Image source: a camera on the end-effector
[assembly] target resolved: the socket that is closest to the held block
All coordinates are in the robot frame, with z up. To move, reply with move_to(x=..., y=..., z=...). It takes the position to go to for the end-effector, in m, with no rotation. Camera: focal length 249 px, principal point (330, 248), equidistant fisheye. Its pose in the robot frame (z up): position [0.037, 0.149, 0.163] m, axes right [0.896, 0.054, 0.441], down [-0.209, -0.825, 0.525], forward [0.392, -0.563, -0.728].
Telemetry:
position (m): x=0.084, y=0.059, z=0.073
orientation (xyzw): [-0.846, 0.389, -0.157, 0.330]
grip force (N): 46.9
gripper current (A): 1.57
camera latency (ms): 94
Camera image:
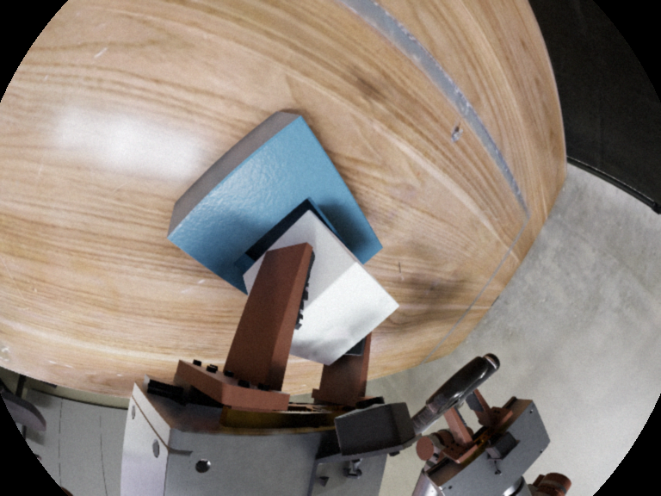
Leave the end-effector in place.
move_to(x=0.084, y=0.059, z=0.073)
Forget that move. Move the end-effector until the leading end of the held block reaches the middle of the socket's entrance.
move_to(x=0.082, y=0.063, z=0.070)
